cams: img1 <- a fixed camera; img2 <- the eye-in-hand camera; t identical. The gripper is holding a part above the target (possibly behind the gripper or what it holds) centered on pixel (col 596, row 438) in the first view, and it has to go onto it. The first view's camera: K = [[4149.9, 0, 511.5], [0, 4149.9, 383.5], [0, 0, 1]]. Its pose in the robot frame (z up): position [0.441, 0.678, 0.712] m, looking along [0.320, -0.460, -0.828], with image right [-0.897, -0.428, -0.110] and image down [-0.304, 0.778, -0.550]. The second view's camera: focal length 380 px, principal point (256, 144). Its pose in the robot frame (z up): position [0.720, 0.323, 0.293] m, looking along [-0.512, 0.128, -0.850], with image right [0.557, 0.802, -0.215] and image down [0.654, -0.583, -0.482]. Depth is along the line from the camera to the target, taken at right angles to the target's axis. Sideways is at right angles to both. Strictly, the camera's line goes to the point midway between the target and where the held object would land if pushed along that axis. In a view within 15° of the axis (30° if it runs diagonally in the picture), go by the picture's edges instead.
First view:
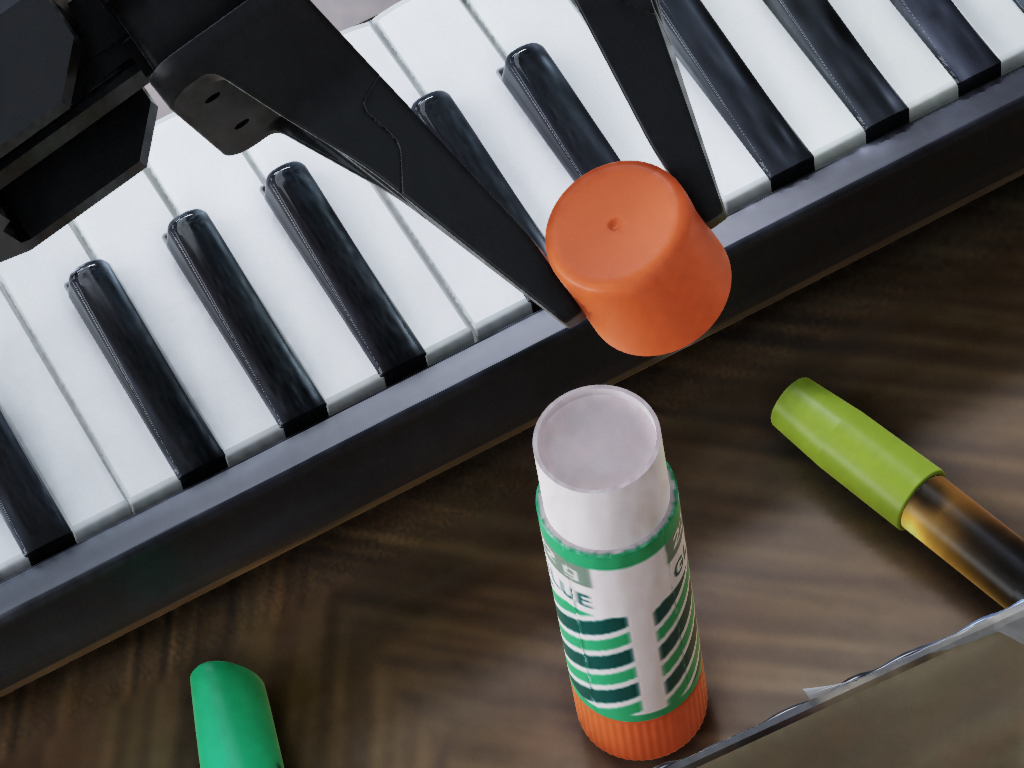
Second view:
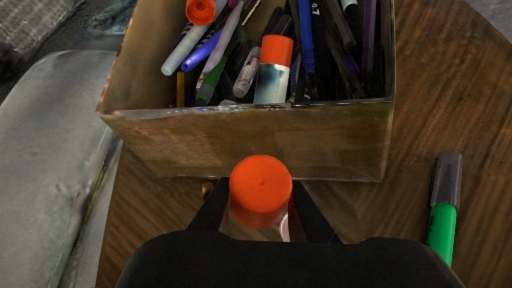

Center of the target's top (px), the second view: (300, 227)
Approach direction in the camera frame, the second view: [0.21, 0.48, 0.85]
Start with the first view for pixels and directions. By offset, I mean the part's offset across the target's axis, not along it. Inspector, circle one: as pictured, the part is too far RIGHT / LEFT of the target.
Right
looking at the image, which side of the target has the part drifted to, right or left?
right
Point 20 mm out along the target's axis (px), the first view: (586, 376)
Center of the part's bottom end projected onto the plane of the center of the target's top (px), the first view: (676, 408)
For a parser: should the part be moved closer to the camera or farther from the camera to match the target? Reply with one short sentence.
It should be moved closer to the camera.
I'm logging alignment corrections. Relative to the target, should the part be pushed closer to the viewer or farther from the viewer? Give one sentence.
It should be pushed closer to the viewer.
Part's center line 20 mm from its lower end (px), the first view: (620, 233)
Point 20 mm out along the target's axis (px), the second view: (296, 215)
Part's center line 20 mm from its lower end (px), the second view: (260, 184)
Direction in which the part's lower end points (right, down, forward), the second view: [-0.05, 0.46, 0.89]
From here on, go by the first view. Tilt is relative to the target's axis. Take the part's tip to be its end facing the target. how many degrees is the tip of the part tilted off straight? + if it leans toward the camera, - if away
-4°
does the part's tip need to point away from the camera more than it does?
no
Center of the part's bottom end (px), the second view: (258, 200)
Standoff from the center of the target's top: 37.1 mm
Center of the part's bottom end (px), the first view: (659, 288)
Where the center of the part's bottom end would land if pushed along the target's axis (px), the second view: (272, 225)
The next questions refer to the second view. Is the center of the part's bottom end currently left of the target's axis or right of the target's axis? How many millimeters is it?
Left, 12.9 mm
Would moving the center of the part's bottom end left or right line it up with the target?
Right
